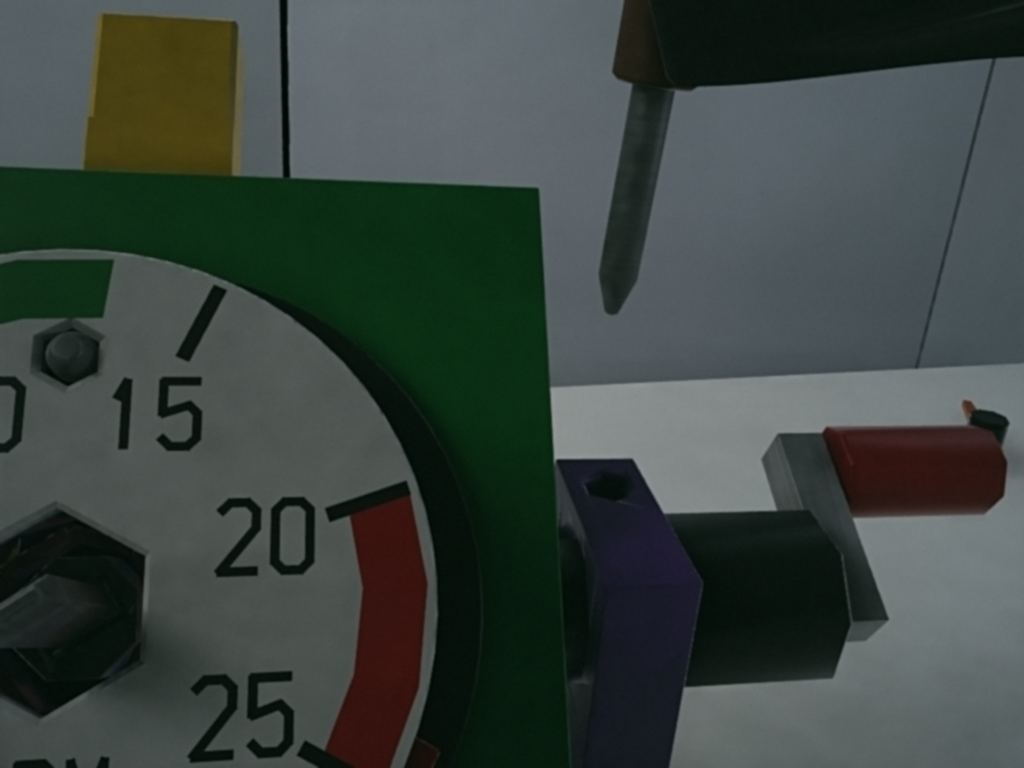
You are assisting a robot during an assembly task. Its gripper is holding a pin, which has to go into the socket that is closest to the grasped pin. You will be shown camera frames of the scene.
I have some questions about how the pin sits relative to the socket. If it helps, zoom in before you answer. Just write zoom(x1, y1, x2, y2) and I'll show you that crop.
zoom(380, 120, 850, 590)
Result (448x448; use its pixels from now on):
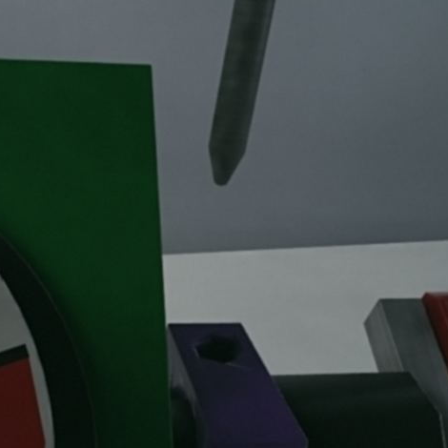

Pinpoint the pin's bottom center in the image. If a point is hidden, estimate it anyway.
[220, 184]

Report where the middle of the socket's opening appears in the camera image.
[217, 348]

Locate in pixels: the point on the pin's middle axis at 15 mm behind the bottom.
[237, 93]

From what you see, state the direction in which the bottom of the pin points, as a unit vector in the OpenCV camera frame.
[-0.13, 0.90, 0.41]

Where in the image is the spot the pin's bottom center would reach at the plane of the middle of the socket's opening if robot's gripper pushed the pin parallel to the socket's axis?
[201, 345]

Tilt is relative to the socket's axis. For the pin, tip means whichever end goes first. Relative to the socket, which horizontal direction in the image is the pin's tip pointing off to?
Left

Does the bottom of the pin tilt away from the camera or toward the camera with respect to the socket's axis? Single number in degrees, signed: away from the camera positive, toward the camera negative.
0

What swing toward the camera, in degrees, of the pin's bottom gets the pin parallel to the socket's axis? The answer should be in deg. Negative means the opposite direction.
0

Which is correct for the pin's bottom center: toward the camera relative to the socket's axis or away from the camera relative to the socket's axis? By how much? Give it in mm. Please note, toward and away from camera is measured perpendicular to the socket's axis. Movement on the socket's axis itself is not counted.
0 mm

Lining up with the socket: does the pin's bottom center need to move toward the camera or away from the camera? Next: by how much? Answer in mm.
0 mm

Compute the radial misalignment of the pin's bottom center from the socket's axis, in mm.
3 mm
